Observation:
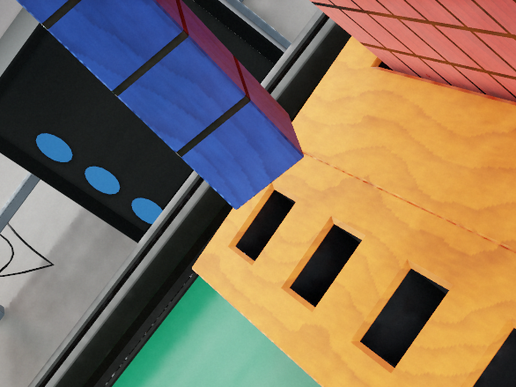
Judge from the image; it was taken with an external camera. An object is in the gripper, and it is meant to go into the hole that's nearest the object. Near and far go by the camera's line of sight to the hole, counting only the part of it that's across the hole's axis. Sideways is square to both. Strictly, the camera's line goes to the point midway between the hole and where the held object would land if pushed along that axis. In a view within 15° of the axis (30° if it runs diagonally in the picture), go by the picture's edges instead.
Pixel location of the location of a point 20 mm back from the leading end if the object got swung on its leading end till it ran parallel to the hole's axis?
(164, 89)
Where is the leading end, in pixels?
(263, 162)
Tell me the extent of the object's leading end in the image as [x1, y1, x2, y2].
[224, 114, 305, 211]
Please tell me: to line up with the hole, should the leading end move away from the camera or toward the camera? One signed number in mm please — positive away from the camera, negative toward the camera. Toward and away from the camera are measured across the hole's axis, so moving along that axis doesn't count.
-7.4
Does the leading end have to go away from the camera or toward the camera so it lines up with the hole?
toward
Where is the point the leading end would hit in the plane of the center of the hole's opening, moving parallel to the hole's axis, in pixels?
(407, 267)
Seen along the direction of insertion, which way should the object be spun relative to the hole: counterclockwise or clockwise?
It should be spun counterclockwise.
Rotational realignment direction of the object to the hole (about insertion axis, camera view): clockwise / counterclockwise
counterclockwise
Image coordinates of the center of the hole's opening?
(399, 314)
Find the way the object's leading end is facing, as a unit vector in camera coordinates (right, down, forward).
[0.60, 0.54, 0.59]
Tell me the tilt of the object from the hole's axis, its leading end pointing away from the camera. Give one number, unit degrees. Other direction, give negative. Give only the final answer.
+8
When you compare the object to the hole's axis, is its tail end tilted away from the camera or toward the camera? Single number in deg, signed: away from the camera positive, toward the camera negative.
-8
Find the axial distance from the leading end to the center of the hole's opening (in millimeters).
32.8
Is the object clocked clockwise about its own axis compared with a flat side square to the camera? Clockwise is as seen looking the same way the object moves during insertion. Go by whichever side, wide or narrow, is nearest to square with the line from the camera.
yes
